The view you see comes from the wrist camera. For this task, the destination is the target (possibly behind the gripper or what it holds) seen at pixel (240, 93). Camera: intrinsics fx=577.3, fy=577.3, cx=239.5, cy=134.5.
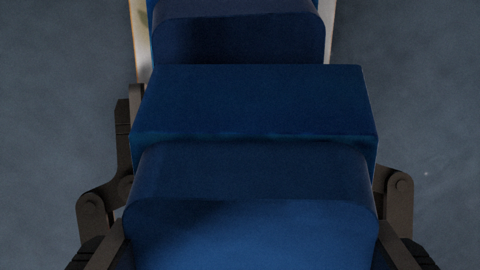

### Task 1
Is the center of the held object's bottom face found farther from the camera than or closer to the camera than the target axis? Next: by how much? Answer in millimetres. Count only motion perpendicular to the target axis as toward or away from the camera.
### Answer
10 mm farther
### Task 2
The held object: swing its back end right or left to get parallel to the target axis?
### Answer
Right
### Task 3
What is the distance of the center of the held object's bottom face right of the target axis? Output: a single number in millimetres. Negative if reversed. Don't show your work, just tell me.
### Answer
2
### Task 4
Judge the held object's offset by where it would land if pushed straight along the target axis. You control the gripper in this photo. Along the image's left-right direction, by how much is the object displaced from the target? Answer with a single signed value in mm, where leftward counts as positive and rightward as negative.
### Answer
-2 mm
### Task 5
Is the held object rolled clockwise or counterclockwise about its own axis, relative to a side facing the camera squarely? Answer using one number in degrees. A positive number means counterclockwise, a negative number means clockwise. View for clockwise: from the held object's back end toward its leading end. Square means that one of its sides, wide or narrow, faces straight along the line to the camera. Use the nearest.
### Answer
2.5
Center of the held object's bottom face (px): (257, 149)
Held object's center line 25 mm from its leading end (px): (254, 198)
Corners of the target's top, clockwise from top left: (147, 19), (328, 9), (317, 155), (163, 166)
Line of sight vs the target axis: 30.2°
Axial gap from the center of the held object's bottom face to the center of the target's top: 21 mm
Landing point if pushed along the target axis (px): (249, 116)
